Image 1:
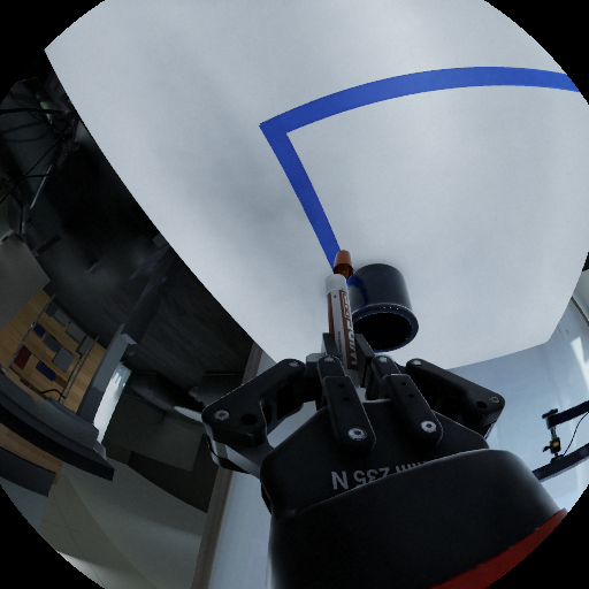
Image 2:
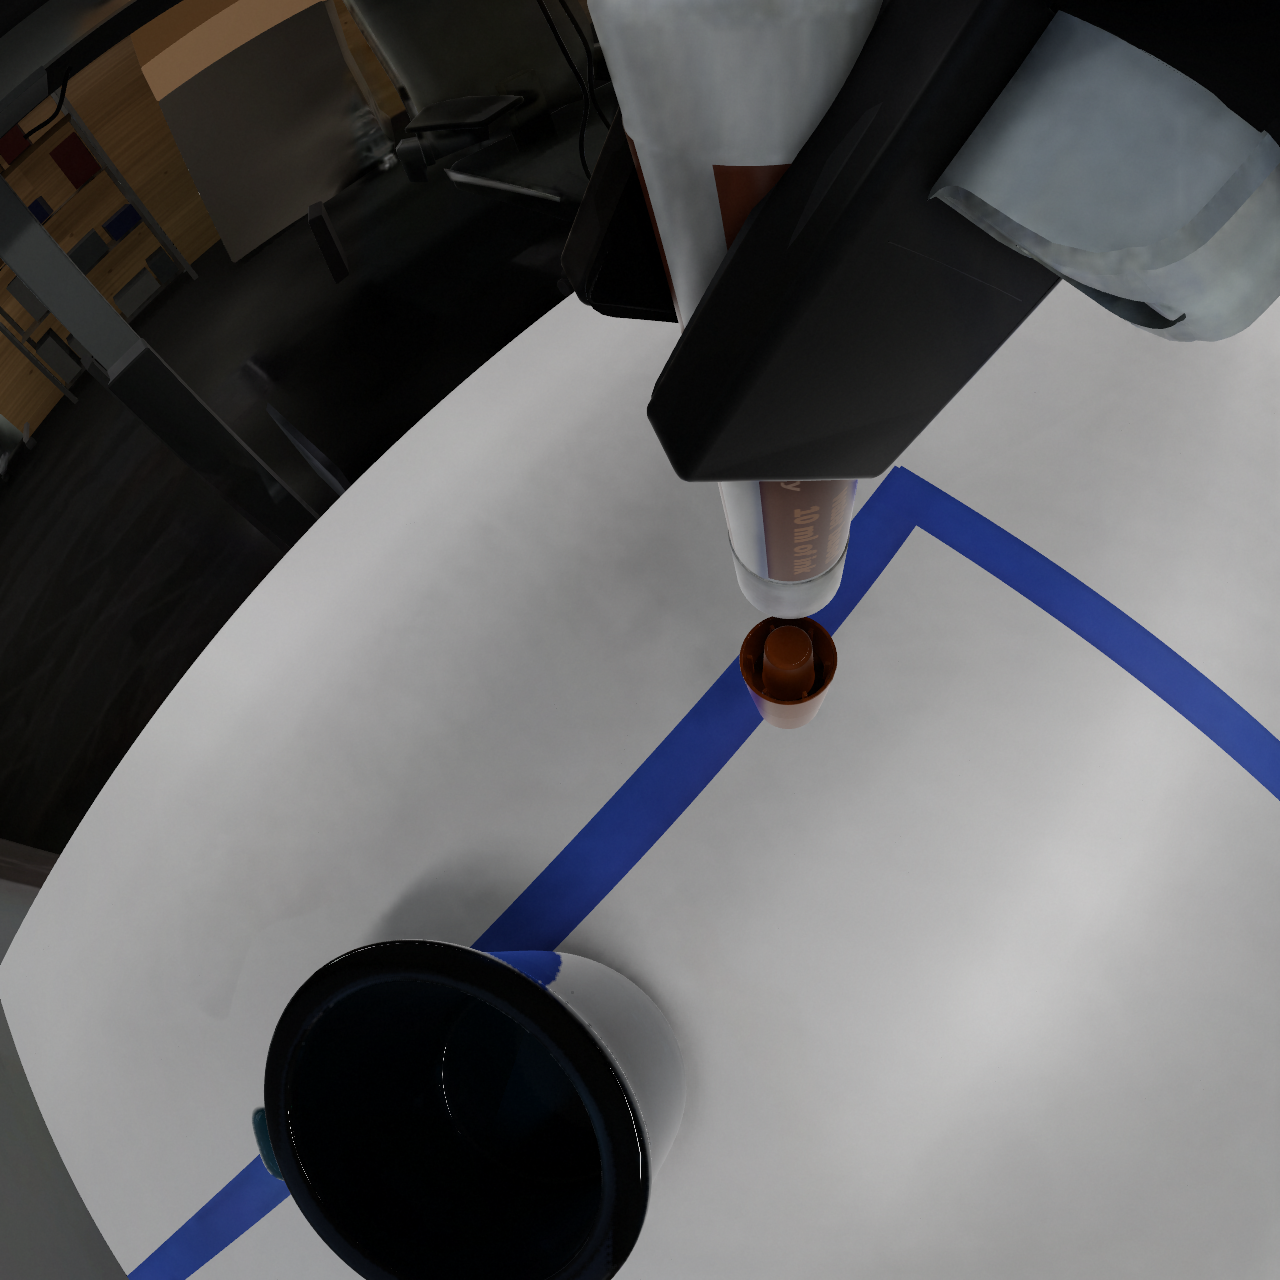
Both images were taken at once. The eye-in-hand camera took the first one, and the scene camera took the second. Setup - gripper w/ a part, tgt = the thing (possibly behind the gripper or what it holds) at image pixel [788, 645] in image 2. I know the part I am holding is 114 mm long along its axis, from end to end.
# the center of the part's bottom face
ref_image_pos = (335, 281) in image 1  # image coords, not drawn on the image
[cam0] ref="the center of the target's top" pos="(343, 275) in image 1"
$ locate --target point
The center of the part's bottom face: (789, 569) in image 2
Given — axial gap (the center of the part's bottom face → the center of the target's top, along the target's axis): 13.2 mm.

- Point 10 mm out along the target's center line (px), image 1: (343, 283)
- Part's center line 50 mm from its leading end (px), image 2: (783, 383)
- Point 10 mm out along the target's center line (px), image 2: (787, 621)
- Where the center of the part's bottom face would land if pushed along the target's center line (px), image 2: (789, 605)
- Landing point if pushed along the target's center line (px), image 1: (335, 270)
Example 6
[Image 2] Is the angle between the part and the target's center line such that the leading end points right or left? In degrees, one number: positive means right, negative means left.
0
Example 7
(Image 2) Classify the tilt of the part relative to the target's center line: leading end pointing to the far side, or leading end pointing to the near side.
Far side
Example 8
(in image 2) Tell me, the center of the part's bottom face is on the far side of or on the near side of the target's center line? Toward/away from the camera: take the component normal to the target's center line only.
Far side
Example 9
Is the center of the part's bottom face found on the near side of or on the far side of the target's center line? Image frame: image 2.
Far side
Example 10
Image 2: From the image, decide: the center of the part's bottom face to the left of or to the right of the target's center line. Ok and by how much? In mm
Right, 0.4 mm
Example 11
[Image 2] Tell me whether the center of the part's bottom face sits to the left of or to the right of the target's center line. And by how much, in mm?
Right, 0.4 mm
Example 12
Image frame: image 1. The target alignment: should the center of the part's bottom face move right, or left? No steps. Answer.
Right
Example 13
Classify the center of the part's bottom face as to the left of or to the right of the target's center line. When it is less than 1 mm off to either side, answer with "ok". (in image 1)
Left
